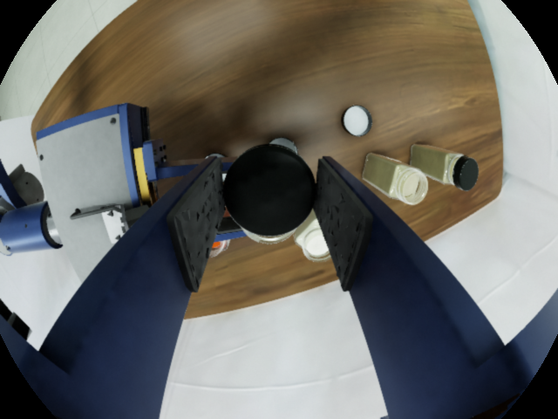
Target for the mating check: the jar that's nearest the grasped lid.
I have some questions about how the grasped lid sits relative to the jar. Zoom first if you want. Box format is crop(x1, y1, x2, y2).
crop(110, 40, 370, 300)
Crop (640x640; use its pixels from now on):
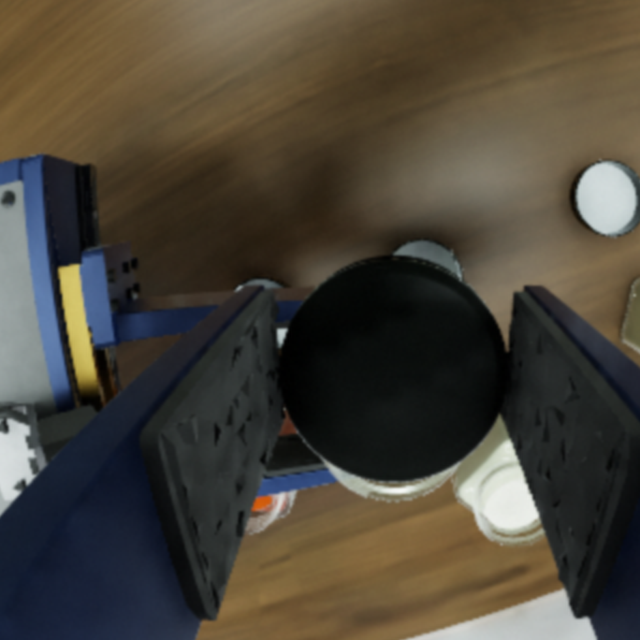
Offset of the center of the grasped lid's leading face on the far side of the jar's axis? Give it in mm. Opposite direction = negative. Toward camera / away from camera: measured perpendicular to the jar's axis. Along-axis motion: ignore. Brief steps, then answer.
Leading end at (394,363), jar at (392,439)
Gap along the axis ≈ 16.0 mm
Pushed straight on, it lands at (395,342)
Its miss has a component of 97.2 px toward the camera
Scale that way ≈ 4.1 px/mm
Offset = 97.2 / 4.1 = 23.7 mm
Final answer: -23.7
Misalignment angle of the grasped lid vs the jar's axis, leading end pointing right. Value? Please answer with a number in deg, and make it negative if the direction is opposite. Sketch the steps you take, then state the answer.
Leading end at (394,363)
10 mm back along its center line: (393,374)
If it were straight, that would be at (393,379)
The difference has a component of 0.2 px right
At about 5.74 px/mm, that's 0.2 / 5.74 = 0.0 mm
Its rear end leans asin(0.0 / 10) = 0° that way
Final answer: 0
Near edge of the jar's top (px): (395,366)
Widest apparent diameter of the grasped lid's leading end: 212 px
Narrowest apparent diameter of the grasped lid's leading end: 206 px
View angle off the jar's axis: 25 deg
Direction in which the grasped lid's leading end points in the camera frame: [-0.03, -0.30, 0.95]
